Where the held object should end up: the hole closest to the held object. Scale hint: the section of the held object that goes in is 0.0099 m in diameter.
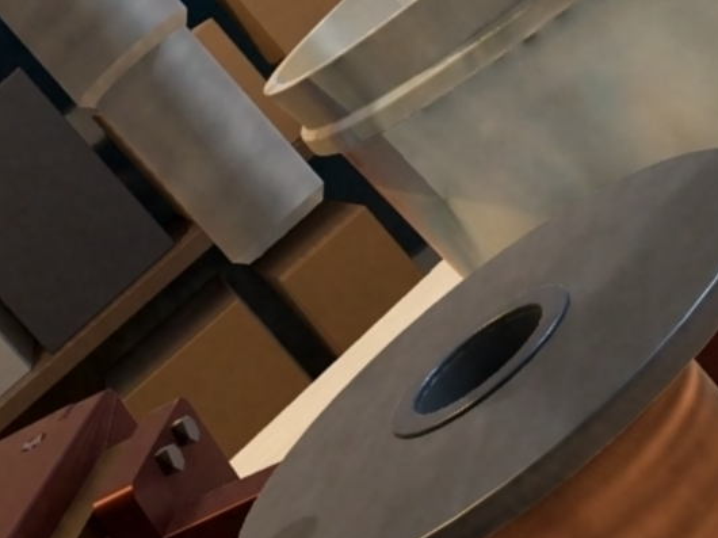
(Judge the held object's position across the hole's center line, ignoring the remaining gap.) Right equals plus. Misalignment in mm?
-5 mm
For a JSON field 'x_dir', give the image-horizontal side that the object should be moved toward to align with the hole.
right
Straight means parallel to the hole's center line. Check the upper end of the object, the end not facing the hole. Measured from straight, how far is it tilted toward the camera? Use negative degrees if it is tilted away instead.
-7.2°
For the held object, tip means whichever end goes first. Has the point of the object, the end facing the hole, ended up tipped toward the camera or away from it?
Toward the camera
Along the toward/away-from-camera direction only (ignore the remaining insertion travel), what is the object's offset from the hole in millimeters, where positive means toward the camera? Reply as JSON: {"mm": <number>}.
{"mm": 3}
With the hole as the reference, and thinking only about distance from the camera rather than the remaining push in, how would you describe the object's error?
Closer to the camera than the target
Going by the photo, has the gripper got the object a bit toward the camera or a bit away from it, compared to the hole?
A bit toward the camera, 3 mm.
